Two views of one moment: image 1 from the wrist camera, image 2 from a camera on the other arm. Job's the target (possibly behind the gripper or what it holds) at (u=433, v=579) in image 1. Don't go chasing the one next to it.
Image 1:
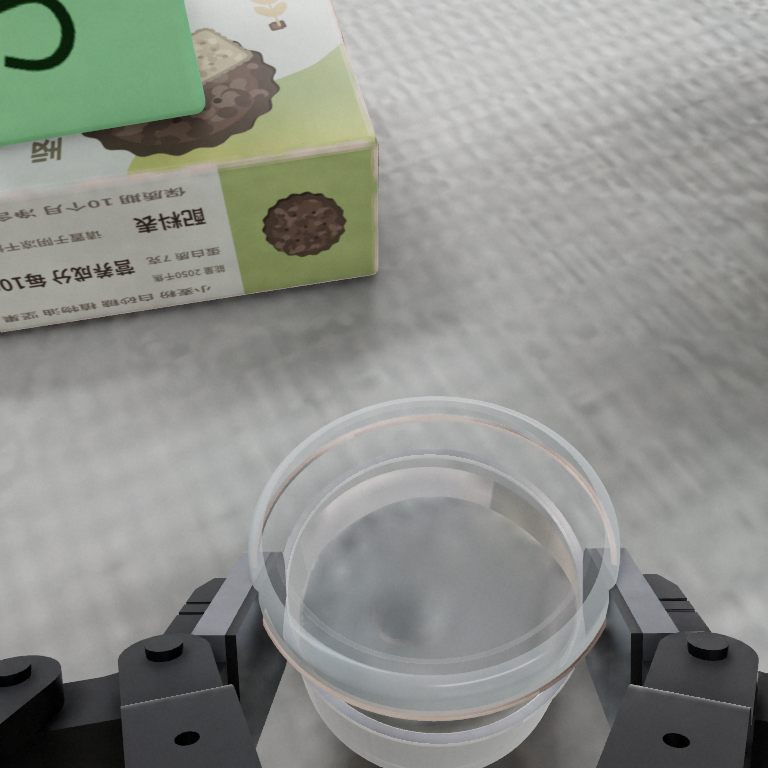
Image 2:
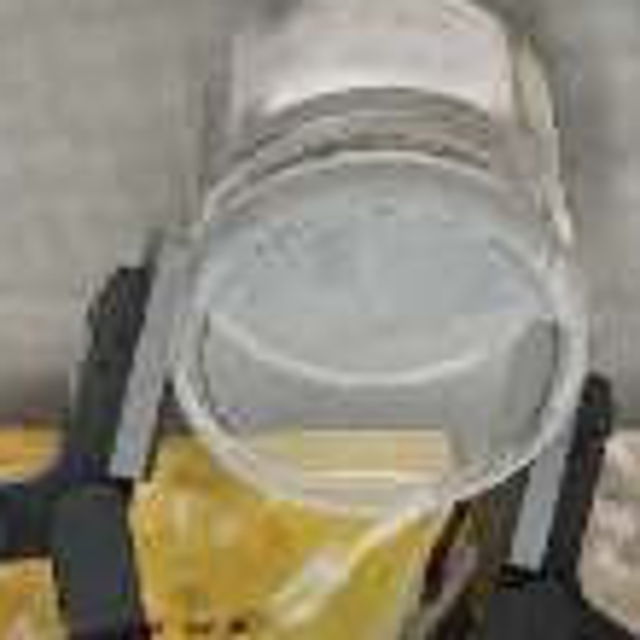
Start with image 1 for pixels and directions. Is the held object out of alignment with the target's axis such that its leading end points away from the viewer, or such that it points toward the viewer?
Toward
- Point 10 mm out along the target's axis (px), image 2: (379, 307)
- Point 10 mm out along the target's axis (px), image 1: (434, 555)
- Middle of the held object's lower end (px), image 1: (432, 546)
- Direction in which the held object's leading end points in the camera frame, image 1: [0.07, 0.74, 0.67]
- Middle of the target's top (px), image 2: (377, 260)
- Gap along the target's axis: 0.0144 m
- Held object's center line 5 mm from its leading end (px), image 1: (431, 528)

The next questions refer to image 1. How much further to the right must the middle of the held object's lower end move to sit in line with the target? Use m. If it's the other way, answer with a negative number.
+0.0006

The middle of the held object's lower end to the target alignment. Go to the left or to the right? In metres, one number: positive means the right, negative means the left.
+0.0006
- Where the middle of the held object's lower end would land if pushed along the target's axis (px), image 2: (373, 261)
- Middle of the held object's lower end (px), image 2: (375, 328)

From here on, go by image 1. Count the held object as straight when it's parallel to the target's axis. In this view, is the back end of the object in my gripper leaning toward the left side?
Yes

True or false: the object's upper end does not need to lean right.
false
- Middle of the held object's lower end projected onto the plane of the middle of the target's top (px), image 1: (429, 580)
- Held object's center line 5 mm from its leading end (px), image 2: (377, 348)
